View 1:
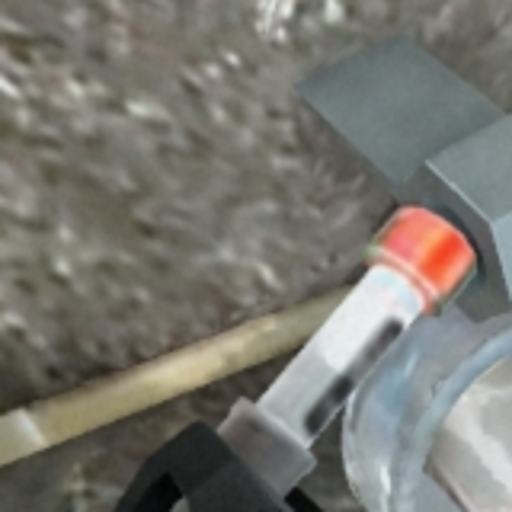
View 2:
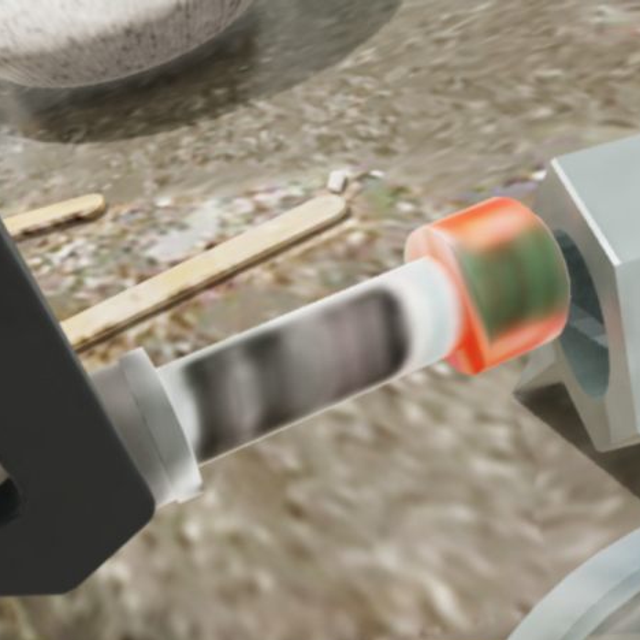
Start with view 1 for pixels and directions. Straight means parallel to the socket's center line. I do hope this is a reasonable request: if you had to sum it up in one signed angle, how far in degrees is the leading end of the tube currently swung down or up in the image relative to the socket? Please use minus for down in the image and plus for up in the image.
+19°
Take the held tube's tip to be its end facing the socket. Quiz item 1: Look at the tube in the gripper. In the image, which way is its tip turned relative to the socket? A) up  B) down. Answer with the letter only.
A
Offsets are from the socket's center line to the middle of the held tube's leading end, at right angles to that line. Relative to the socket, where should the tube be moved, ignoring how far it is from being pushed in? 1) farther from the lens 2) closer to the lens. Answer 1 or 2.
1
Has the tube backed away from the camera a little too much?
No
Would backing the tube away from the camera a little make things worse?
No
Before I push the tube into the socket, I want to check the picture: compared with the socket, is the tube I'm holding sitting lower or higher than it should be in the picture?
higher
